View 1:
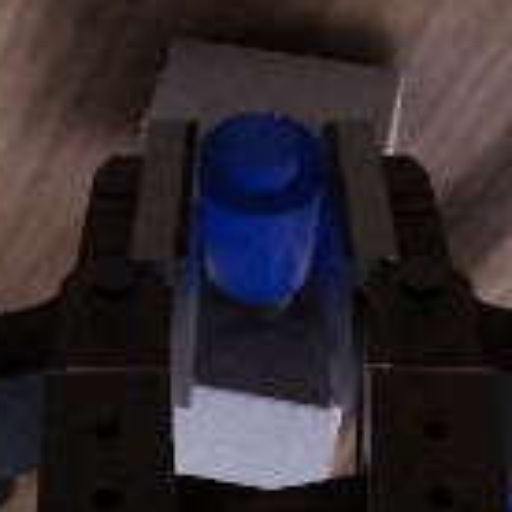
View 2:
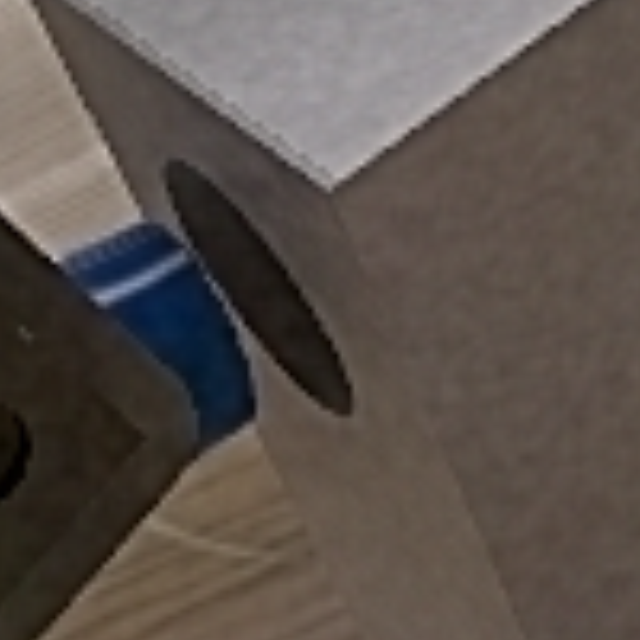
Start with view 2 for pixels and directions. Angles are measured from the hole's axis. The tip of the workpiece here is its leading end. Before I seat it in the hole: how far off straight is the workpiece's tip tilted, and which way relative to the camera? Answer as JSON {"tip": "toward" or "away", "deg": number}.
{"tip": "away", "deg": 4.4}
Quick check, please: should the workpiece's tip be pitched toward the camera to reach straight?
Yes
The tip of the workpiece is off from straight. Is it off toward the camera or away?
away
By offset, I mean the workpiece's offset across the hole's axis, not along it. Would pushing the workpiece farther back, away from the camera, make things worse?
Yes
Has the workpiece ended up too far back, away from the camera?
Yes
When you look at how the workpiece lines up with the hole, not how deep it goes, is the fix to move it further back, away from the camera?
No
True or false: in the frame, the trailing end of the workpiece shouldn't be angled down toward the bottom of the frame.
False
